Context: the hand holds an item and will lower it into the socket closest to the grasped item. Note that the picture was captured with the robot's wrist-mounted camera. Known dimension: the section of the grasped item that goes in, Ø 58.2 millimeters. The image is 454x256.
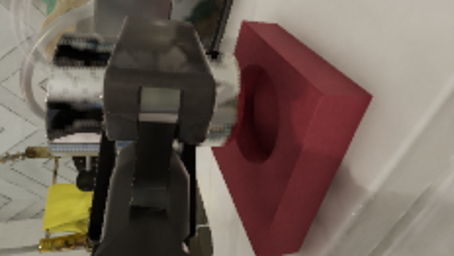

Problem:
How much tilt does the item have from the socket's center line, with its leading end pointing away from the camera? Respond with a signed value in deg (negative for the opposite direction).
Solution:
-7
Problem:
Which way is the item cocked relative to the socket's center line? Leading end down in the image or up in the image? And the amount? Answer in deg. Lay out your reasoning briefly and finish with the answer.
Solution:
Leading end at (231, 98)
50 mm back along its center line: (150, 95)
If it were straight, that would be at (151, 97)
The difference has a component of 1.9 px up in the image
At about 1.74 px/mm, that's 1.9 / 1.74 = 1.1 mm
Its tail end leans asin(1.1 / 50) = 1° that way, so its leading end points down in the image
Answer: down, 1°
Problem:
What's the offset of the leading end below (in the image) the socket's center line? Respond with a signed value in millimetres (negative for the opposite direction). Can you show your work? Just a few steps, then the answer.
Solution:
Leading end at (231, 98), socket at (251, 112)
Gap along the axis ≈ 15.6 mm
Pushed straight in, it lands at (254, 98)
Its miss has a component of 14.0 px up in the image
Scale that way ≈ 1.59 px/mm
Offset = 14.0 / 1.59 = 8.8 mm
Answer: -8.8
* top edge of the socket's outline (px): (251, 63)
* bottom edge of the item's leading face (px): (231, 141)
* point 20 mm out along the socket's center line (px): (223, 112)
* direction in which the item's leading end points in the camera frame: [0.98, 0.06, 0.20]
